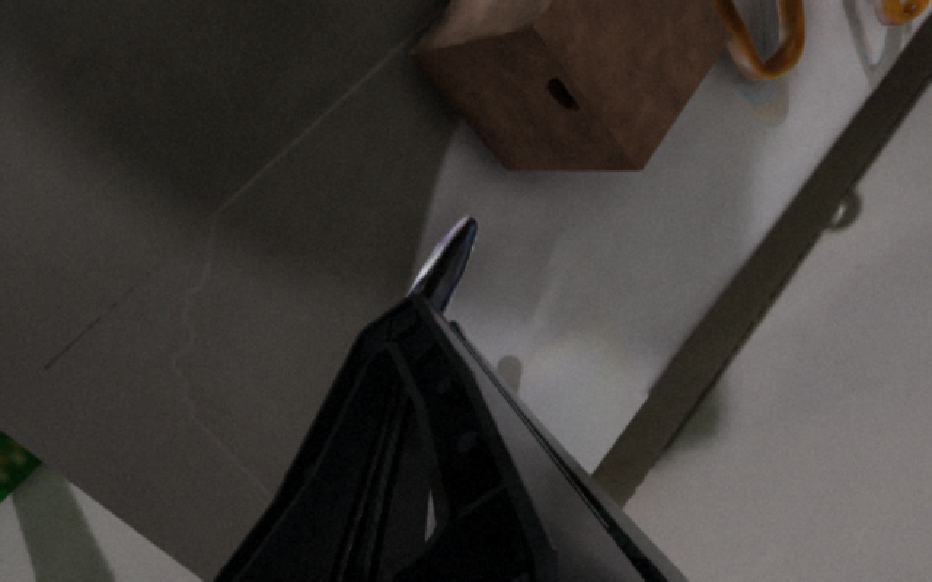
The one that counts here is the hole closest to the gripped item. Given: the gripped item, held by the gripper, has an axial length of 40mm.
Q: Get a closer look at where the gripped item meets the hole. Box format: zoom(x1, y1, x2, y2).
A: zoom(300, 70, 690, 460)
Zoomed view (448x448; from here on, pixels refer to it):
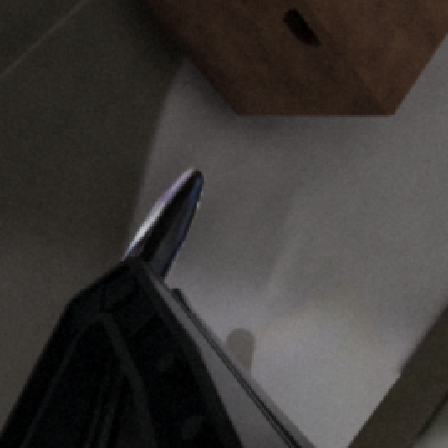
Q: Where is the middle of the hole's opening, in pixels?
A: [299, 28]
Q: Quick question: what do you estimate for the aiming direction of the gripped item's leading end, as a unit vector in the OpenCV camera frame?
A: [0.41, -0.80, 0.43]
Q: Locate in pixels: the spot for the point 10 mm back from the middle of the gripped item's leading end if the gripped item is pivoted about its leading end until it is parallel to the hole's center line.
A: [158, 219]
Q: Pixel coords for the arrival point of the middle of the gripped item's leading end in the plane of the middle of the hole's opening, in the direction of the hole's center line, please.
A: [302, 23]
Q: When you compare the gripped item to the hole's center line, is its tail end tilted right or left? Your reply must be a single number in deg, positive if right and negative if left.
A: +7.1
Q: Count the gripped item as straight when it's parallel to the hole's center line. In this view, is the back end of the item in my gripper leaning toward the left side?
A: No
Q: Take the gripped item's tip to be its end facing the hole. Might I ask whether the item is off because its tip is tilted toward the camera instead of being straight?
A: No
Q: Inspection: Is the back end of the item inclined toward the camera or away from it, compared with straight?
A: The back end is inclined 11.0° toward the camera.
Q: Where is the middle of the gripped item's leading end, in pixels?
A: [193, 172]
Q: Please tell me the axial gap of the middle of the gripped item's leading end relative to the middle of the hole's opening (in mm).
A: 34
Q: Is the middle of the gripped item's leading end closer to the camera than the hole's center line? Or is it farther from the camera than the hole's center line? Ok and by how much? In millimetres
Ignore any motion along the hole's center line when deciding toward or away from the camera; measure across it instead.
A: 2 mm closer
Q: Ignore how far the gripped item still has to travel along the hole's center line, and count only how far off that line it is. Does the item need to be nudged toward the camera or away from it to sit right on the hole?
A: Away from it
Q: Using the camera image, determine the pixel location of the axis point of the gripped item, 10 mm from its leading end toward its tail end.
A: [167, 220]
